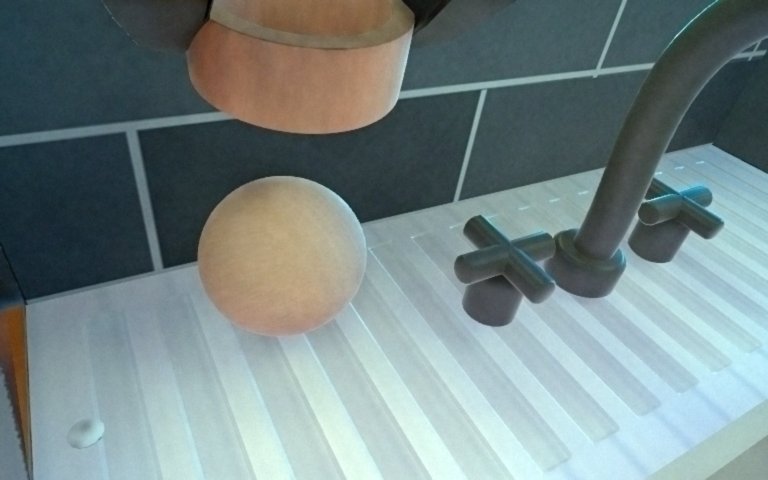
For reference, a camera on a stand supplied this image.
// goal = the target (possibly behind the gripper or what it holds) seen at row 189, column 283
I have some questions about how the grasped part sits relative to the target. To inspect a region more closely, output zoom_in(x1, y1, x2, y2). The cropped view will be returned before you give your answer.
zoom_in(110, 0, 440, 330)
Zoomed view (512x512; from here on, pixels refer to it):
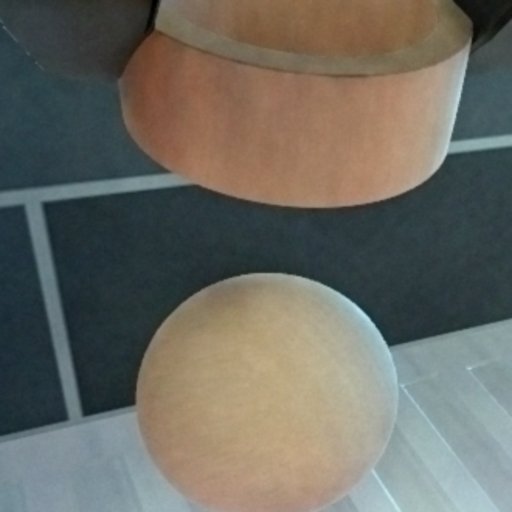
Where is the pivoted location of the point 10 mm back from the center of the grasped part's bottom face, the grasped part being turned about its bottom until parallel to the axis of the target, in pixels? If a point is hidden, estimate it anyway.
(293, 34)
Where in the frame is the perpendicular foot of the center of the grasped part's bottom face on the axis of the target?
(269, 110)
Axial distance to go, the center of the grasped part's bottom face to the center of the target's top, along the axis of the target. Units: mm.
28.1 mm
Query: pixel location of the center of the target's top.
(268, 293)
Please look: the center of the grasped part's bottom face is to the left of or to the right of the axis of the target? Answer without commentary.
right
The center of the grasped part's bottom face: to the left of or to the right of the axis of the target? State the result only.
right
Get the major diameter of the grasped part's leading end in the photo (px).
328 px
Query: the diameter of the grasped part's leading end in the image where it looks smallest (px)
159 px
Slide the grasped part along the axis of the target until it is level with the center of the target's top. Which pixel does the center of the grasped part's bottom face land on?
(288, 298)
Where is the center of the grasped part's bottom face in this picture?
(292, 115)
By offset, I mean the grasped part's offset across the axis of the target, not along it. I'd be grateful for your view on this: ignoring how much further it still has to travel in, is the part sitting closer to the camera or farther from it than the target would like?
closer
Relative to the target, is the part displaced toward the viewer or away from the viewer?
Toward the viewer
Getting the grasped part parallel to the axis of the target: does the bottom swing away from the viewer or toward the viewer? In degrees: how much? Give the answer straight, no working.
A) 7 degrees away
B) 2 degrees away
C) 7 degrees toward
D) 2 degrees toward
C
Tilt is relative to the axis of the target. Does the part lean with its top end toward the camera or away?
toward
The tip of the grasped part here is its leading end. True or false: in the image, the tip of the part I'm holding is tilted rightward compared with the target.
False
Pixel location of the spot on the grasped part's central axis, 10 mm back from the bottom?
(296, 38)
